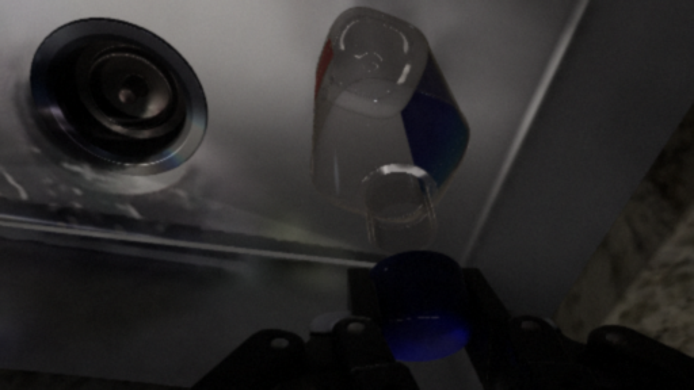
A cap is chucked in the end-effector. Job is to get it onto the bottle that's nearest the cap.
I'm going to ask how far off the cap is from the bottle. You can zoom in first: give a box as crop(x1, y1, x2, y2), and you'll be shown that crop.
crop(240, 130, 480, 370)
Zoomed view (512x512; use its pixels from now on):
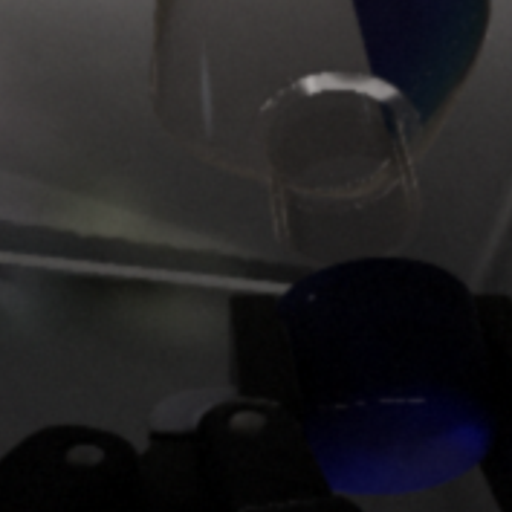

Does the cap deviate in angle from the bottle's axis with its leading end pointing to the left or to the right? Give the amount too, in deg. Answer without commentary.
3 degrees right

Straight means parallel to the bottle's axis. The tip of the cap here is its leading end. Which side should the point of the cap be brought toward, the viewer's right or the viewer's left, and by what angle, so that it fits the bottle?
The viewer's left, 3°

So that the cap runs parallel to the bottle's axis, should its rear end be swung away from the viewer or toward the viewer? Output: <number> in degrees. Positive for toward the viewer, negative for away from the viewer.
10

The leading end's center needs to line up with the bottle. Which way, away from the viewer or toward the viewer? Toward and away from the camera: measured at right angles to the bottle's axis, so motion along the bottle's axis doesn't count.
Toward

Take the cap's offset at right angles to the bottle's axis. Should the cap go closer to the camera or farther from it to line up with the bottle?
Closer
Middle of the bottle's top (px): (347, 216)
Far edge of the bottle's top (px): (357, 271)
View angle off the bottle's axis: 40 degrees
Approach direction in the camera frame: [-0.03, -0.57, 0.82]
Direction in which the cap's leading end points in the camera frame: [-0.02, -0.72, 0.70]
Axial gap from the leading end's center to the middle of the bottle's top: 0.023 m
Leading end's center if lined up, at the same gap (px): (364, 311)
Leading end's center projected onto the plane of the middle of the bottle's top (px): (353, 224)
